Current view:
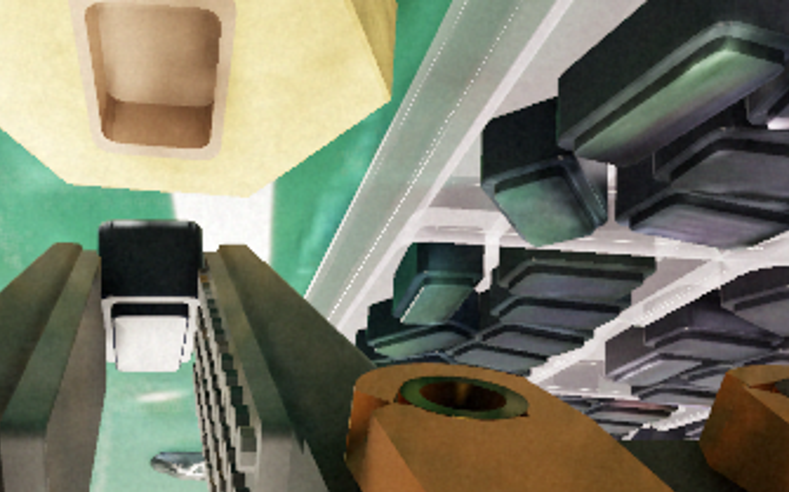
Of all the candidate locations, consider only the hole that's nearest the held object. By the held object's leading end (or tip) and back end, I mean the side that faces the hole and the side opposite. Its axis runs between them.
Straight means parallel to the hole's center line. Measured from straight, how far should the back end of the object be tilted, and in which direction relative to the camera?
2°, away from the camera

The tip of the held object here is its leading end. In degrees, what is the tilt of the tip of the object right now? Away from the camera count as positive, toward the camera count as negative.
+2°

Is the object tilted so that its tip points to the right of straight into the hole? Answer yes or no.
no

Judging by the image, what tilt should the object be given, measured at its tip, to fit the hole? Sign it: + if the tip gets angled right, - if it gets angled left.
6°

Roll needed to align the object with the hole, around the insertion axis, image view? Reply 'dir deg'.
ccw 3

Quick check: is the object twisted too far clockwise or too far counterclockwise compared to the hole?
clockwise

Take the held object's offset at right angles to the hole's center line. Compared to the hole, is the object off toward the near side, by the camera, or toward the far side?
Toward the far side, 5.5 mm.

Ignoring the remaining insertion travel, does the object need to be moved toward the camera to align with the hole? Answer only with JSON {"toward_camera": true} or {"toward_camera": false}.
{"toward_camera": true}

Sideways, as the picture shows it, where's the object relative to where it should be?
Too far right

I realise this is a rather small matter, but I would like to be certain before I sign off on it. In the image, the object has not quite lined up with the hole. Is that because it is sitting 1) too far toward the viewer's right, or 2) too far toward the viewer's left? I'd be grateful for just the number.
1

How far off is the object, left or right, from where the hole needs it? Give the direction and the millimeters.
2.2 mm right
